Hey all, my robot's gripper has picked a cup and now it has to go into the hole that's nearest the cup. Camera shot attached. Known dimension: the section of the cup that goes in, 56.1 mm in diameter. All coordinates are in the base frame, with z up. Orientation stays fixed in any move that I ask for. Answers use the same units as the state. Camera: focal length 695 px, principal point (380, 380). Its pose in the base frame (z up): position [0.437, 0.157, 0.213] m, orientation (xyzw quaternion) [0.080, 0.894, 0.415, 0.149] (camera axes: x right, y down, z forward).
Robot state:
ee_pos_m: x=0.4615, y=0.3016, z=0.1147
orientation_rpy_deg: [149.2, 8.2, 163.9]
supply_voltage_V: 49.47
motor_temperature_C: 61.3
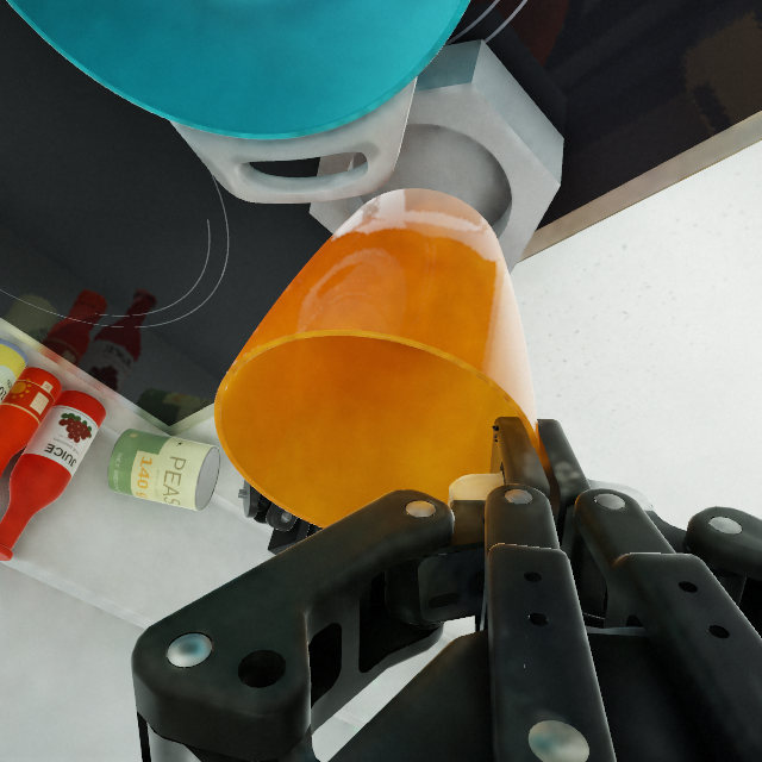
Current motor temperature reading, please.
61.3 C
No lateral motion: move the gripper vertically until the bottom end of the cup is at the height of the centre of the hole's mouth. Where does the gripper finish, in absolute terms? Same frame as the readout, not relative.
x=0.4615, y=0.3016, z=0.0862
